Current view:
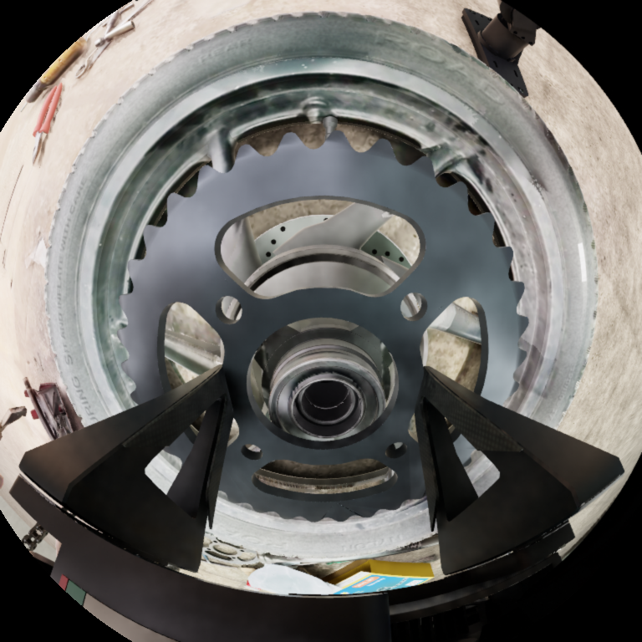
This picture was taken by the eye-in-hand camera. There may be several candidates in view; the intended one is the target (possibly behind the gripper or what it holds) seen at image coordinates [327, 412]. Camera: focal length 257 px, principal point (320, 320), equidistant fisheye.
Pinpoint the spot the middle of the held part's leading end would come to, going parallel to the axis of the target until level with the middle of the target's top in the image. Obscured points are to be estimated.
(322, 377)

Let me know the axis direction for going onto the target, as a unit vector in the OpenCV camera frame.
[-0.01, -0.24, 0.97]

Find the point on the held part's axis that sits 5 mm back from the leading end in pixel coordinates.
(322, 391)

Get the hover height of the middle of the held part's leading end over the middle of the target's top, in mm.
8 mm

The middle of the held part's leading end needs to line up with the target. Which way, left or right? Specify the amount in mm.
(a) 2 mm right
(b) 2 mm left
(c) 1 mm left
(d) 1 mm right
a

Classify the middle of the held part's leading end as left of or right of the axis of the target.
left

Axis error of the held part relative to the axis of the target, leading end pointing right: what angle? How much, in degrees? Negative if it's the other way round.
+0.8

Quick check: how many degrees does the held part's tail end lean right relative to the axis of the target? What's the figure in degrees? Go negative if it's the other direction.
-0.8

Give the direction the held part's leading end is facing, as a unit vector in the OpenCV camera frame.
[0.01, -0.25, 0.97]

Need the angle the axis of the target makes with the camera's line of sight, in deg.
34.3 degrees

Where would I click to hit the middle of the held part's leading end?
(322, 385)

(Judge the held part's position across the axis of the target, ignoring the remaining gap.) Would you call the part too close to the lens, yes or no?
Yes

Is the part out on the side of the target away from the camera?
No

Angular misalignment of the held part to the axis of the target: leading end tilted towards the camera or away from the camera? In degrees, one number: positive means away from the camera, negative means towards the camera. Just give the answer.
-0.6

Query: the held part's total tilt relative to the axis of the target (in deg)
1.0 degrees
